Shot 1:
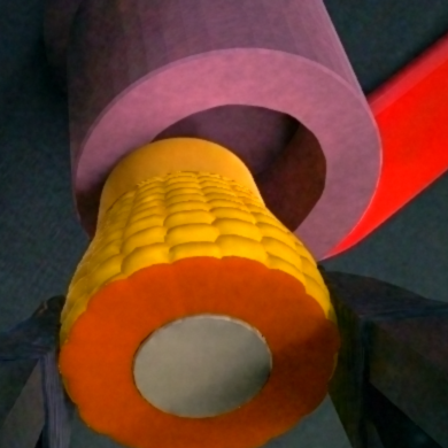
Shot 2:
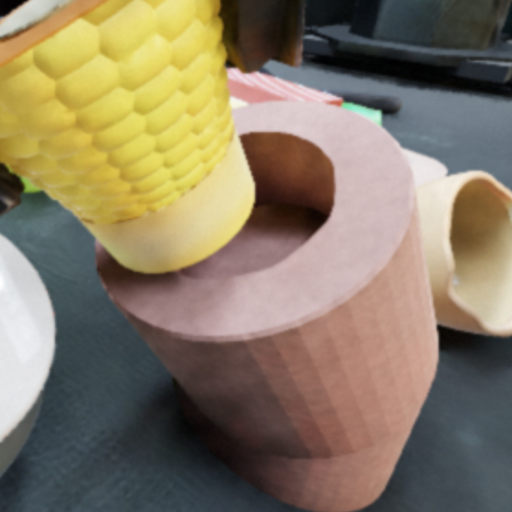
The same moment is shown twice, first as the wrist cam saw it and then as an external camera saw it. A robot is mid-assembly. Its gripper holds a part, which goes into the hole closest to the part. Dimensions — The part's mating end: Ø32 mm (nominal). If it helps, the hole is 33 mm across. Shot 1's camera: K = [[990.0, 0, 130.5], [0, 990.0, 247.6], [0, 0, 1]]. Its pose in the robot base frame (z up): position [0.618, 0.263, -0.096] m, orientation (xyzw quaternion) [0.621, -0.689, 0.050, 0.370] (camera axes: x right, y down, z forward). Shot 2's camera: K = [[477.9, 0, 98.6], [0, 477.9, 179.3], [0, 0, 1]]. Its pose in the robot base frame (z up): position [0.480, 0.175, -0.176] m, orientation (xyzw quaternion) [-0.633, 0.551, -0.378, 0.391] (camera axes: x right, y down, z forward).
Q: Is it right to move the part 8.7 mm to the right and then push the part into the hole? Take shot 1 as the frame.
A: Not yet. Swing the part's rear end 6 degrees further from the camera, pivoting on its leading end. Then make that move, and push it straight in.
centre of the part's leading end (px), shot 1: (178, 203)
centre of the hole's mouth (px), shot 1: (228, 186)
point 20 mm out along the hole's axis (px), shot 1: (247, 268)
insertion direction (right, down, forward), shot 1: [-0.07, -0.67, 0.74]
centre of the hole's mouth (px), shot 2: (229, 197)
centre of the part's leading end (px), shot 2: (179, 214)
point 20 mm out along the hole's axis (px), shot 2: (185, 103)
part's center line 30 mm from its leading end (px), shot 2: (88, 61)
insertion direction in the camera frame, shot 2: [0.47, 0.70, 0.54]
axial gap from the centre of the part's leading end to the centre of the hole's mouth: 2.3 mm
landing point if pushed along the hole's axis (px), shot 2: (184, 222)
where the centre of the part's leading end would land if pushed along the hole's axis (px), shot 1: (176, 194)

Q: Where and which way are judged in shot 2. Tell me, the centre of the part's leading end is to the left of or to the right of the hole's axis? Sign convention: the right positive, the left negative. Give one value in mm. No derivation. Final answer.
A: -8.6

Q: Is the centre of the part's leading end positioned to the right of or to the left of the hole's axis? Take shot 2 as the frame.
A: left
